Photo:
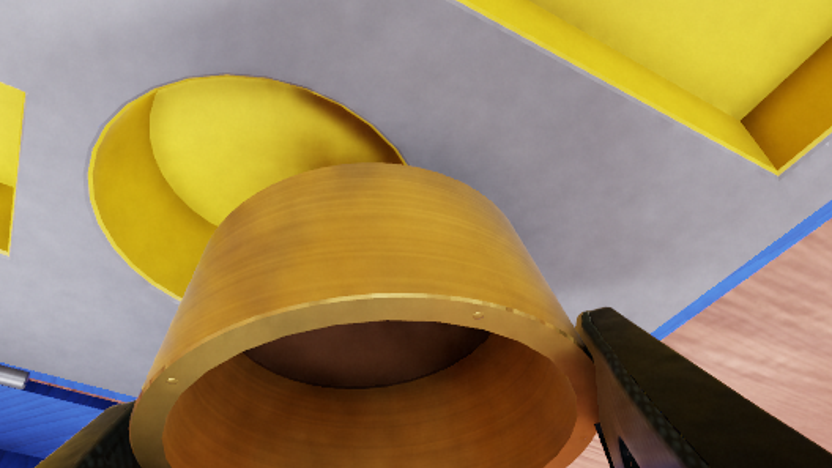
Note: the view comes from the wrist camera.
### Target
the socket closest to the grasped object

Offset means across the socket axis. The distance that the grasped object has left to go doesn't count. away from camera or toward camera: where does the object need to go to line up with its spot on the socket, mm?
away from camera, 6 mm

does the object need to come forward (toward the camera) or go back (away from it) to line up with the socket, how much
back, 6 mm

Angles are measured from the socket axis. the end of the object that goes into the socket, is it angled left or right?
left

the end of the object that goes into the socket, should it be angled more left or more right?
right
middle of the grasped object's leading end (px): [365, 289]
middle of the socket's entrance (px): [261, 226]
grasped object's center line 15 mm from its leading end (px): [370, 371]
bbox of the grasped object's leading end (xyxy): [199, 159, 524, 379]
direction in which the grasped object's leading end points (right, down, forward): [-0.09, -0.68, 0.73]
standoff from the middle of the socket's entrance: 16 mm
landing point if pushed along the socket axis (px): [370, 221]
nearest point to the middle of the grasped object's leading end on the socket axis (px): [242, 293]
